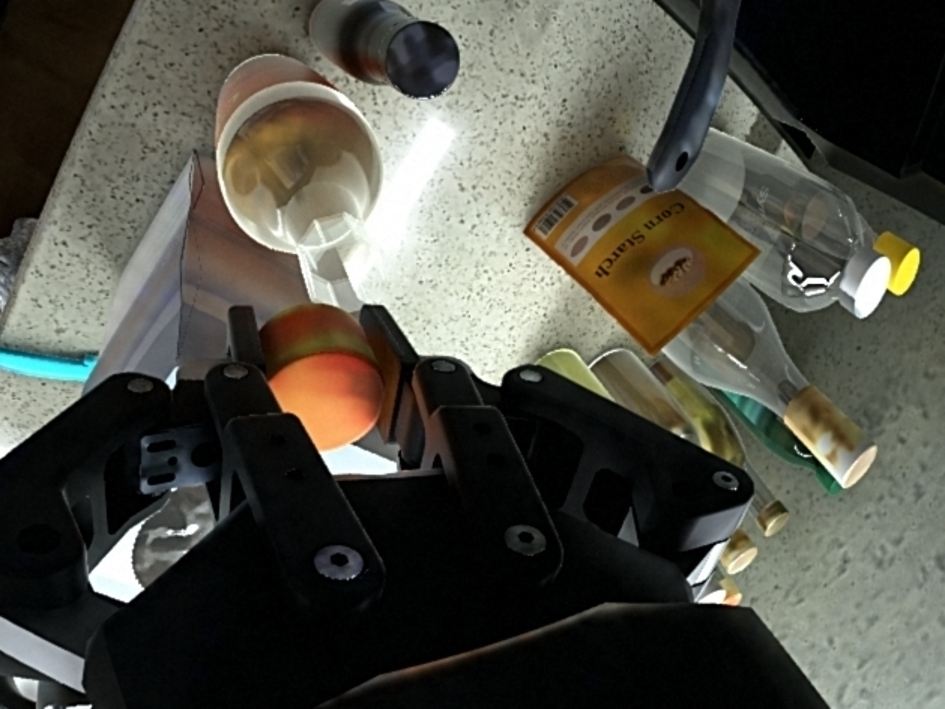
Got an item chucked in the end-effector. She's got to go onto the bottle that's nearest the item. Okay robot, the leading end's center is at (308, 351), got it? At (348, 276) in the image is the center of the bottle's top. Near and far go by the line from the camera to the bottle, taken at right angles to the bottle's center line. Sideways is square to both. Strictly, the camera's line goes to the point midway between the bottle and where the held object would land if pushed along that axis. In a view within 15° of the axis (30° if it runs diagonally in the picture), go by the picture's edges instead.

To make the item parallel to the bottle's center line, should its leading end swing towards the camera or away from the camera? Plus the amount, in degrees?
Away, 1.2°
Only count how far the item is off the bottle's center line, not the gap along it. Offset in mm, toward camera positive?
-4.5 mm
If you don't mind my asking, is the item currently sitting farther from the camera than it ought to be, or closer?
farther
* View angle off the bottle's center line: 29.5°
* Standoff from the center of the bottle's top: 2.30 cm
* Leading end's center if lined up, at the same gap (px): (365, 317)
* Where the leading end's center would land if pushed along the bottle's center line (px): (298, 308)
